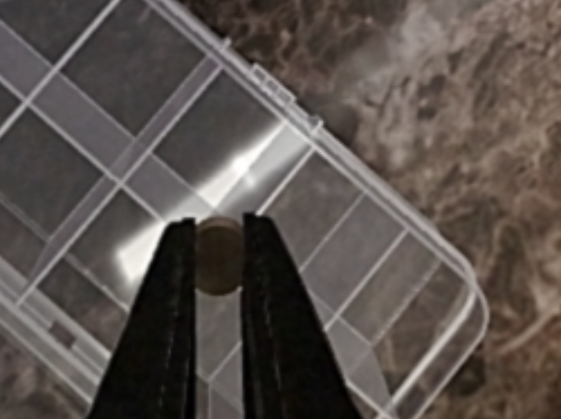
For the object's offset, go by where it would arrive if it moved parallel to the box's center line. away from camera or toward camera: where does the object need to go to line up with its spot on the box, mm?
toward camera, 10 mm
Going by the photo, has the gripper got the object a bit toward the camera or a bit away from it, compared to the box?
A bit away from the camera, 10 mm.
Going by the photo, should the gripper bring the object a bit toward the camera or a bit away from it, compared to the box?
A bit toward the camera, 10 mm.
